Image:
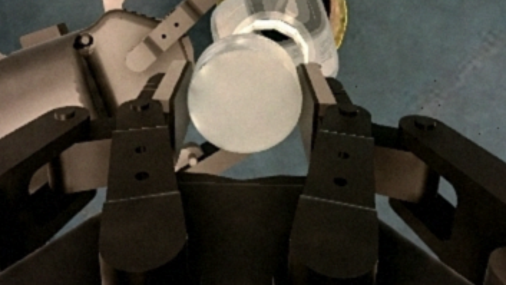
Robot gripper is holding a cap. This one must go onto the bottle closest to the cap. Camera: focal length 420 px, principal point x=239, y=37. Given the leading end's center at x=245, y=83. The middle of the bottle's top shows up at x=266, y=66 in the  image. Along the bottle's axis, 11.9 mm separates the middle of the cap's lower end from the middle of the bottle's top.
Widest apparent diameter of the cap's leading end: 105 px
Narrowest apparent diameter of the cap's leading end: 97 px
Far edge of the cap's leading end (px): x=228, y=127
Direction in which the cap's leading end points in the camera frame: [0.03, -0.28, 0.96]
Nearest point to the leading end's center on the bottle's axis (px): x=263, y=74
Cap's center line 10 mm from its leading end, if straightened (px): x=241, y=92
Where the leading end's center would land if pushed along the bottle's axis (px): x=249, y=74
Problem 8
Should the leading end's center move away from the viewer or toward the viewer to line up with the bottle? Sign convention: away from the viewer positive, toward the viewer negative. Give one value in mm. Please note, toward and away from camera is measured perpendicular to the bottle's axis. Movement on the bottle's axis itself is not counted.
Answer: -6.0
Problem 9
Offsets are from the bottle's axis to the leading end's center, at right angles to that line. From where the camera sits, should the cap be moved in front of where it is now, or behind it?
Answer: in front
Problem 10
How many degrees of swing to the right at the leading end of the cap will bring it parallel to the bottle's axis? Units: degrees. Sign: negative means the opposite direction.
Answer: 8
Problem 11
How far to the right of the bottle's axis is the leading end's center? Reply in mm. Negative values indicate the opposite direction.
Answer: -5.4
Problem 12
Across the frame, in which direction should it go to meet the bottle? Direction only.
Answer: right
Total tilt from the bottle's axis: 8 degrees
